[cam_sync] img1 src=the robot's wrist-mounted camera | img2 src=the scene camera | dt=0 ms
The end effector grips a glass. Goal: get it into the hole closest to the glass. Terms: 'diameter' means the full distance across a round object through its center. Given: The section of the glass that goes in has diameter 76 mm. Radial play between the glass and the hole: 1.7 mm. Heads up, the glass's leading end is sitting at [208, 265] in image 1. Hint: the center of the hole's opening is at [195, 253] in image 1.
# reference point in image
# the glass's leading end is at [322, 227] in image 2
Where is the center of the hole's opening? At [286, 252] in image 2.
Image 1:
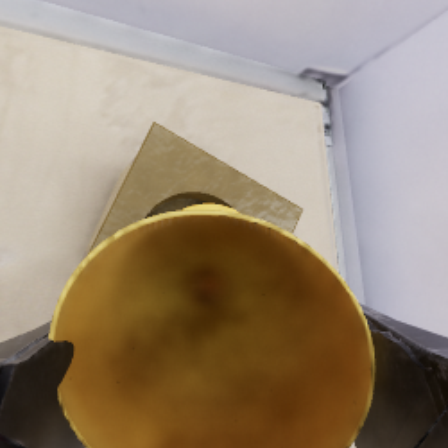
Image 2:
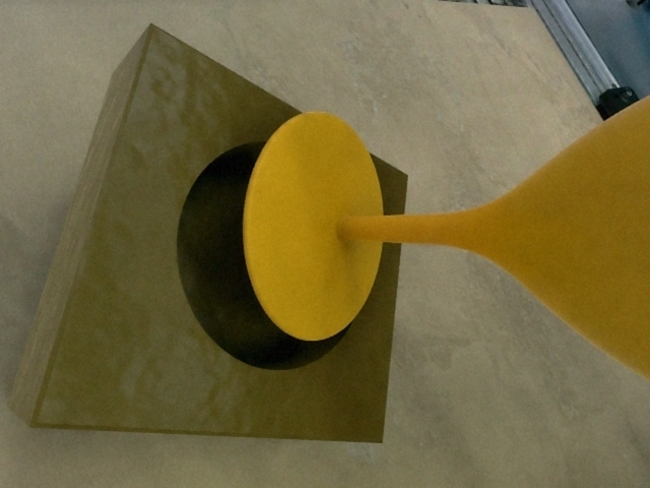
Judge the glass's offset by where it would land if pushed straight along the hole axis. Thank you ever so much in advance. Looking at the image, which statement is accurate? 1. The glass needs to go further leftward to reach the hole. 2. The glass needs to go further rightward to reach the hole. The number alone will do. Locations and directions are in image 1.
1

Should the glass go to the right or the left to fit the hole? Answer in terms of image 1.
It should go to the left.

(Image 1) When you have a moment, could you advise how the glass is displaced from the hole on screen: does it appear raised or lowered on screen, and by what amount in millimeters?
Lowered, 8.1 mm

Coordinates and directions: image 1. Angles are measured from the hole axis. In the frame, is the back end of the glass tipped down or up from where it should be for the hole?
down

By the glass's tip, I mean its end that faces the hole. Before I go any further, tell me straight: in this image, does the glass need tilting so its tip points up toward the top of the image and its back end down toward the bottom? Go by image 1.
No

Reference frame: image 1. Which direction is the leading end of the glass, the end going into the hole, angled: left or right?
right
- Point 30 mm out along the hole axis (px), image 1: [204, 250]
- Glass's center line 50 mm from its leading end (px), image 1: [209, 281]
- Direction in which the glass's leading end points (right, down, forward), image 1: [-0.03, -0.26, 0.97]
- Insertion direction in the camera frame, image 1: [-0.23, -0.07, 0.97]
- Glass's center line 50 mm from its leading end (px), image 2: [468, 230]
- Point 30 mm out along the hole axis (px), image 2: [344, 241]
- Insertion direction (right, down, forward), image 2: [-0.65, 0.13, 0.75]
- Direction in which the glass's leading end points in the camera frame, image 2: [-0.81, -0.04, 0.59]
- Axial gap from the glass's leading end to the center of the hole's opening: 12.6 mm
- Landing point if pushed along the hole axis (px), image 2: [300, 232]
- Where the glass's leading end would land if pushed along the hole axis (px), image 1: [204, 265]

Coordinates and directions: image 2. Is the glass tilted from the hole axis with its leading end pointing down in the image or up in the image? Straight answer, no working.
Up

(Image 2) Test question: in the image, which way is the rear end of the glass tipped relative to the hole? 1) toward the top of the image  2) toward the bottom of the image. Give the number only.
2

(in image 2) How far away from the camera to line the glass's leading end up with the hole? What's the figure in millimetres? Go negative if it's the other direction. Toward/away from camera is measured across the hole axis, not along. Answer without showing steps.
-8.1
